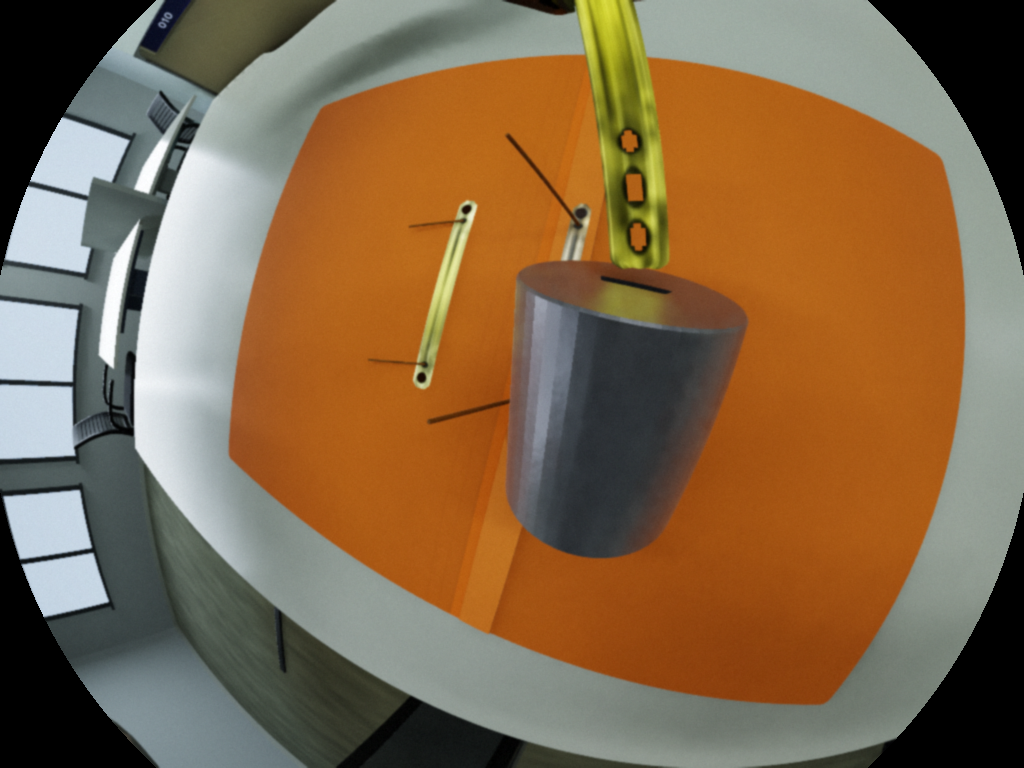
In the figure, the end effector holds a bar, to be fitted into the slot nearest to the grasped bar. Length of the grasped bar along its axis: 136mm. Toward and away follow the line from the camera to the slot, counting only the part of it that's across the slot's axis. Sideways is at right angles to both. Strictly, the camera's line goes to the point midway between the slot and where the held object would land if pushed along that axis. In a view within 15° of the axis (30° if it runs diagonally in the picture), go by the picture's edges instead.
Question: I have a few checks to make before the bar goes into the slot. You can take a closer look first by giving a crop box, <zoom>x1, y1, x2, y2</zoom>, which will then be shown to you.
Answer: <zoom>550, 50, 850, 350</zoom>
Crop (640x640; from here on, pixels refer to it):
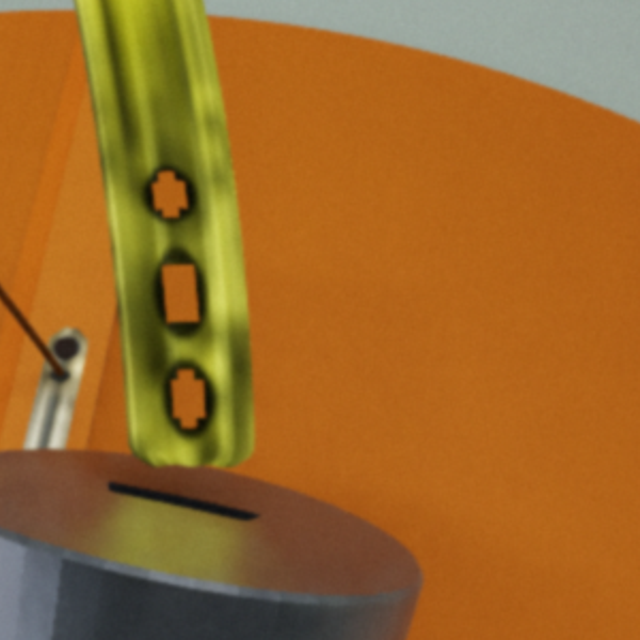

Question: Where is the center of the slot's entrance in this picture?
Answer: (181, 501)

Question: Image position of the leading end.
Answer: (190, 465)

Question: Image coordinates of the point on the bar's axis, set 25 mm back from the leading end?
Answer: (172, 227)

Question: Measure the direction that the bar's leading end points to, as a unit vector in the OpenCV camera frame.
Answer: [0.12, 0.90, 0.42]

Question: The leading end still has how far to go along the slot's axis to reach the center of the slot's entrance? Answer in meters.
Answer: 0.0035 m

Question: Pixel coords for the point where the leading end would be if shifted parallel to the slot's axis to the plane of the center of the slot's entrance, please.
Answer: (185, 497)

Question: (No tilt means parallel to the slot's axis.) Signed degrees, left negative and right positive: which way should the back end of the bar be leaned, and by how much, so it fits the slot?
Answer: +11°

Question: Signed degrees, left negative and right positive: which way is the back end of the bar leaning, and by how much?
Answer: -11°

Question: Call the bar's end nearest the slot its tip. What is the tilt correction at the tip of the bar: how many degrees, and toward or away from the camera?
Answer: 2° away from the camera

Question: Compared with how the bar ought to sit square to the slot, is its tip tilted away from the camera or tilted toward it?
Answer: Toward it
